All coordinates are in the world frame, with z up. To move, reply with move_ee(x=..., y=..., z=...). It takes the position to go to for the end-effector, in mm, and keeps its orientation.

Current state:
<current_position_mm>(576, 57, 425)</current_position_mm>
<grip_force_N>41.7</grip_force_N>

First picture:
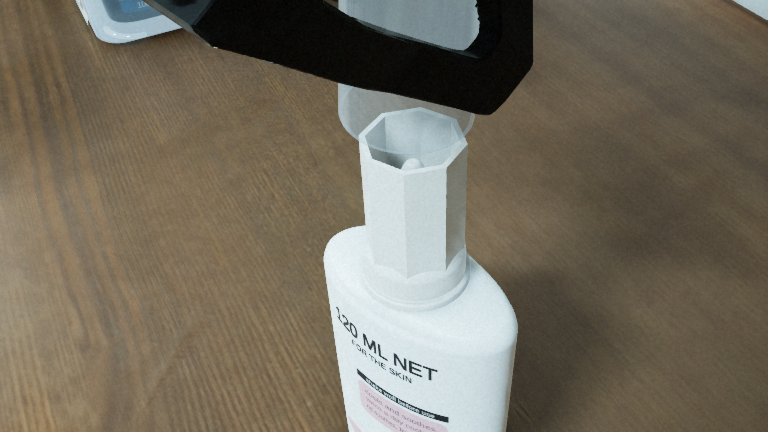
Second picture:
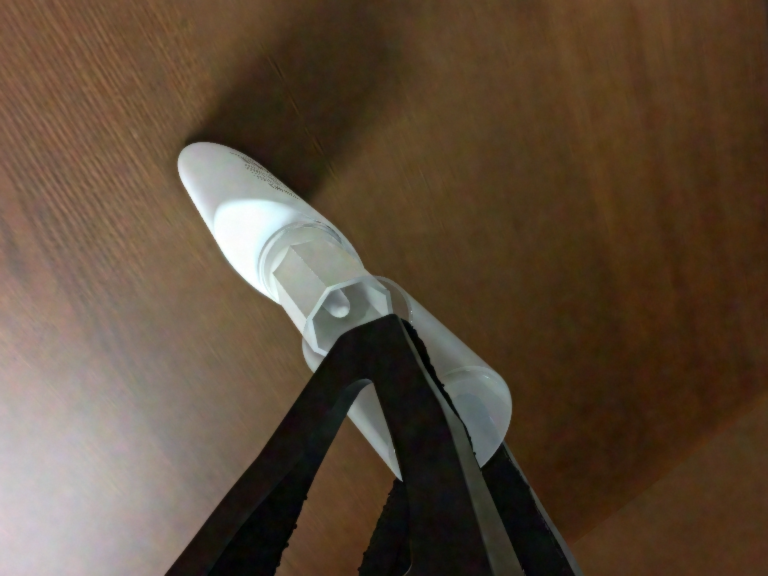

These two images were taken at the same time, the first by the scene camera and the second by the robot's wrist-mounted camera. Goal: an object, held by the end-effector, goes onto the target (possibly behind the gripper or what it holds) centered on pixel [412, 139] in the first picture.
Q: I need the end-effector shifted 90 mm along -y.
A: move_ee(x=576, y=-33, z=425)
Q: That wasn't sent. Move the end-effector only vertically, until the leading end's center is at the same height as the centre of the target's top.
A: move_ee(x=576, y=57, z=417)
